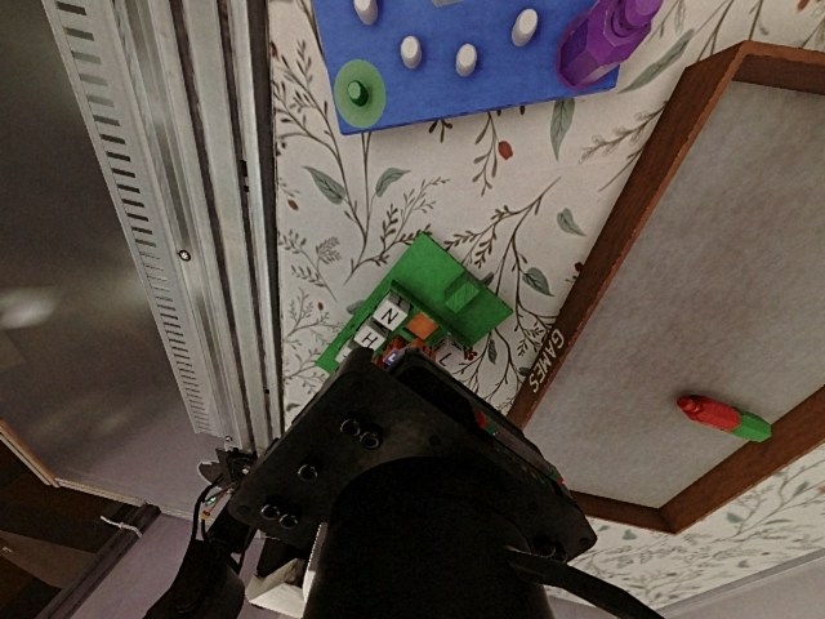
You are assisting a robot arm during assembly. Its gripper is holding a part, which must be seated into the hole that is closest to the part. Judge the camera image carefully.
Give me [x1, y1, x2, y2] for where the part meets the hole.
[360, 270, 490, 400]
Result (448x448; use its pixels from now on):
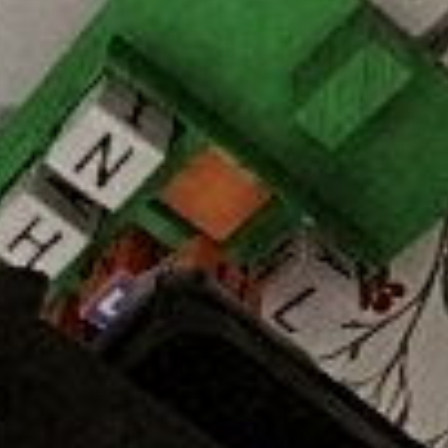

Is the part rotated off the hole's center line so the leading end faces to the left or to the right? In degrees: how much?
Right, 1.5°

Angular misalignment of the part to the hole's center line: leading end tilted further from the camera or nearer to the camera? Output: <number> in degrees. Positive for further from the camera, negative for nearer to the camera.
-1.6

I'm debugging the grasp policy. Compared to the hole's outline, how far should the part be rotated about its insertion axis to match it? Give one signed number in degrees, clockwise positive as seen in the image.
-7.4°

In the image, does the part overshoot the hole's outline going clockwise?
Yes.

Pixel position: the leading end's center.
x=200, y=285

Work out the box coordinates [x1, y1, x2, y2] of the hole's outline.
[146, 144, 281, 259]

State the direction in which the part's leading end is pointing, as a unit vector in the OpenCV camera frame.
[0.15, -0.49, 0.86]

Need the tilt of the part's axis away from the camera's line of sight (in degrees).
39.9°

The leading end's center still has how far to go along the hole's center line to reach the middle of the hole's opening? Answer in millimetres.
31.8 mm

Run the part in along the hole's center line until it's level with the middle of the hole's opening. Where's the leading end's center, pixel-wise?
x=213, y=204
